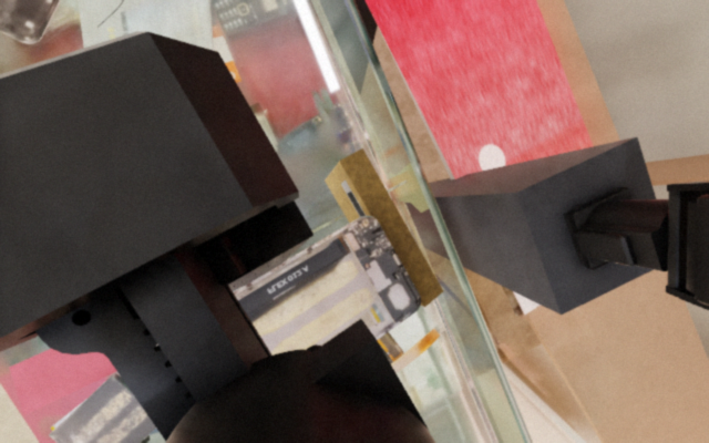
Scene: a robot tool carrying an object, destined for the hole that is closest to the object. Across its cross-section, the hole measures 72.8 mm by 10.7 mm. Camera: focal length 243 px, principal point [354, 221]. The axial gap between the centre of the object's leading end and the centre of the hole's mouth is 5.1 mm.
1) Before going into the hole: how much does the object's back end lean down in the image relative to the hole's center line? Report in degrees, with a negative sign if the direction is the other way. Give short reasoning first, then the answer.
Leading end at [397, 258]
50 mm back along its center line: [329, 304]
If it were straight, that would be at [330, 307]
The difference has a component of 2.9 px up in the image
At about 1.78 px/mm, that's 2.9 / 1.78 = 1.6 mm
Its back end leans asin(1.6 / 50) = 2° that way, so its leading end points down in the image
Final answer: -2

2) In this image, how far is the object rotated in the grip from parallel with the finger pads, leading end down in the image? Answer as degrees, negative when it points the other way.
-1

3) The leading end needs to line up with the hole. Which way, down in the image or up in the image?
up

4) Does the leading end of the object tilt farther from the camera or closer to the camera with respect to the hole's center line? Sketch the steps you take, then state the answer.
If it were straight, the object would be seen about 70° from end-on
It's seen about 74° from end-on
Its back end leans 74 - 70 = 4° farther from the camera, so its leading end points closer to the camera
Final answer: closer

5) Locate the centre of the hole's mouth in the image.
[373, 234]

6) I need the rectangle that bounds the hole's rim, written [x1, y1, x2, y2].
[347, 191, 400, 276]

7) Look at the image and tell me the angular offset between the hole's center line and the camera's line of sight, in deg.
71

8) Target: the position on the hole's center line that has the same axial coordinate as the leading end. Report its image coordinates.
[368, 238]

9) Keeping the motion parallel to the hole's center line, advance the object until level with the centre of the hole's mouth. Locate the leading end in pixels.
[403, 253]
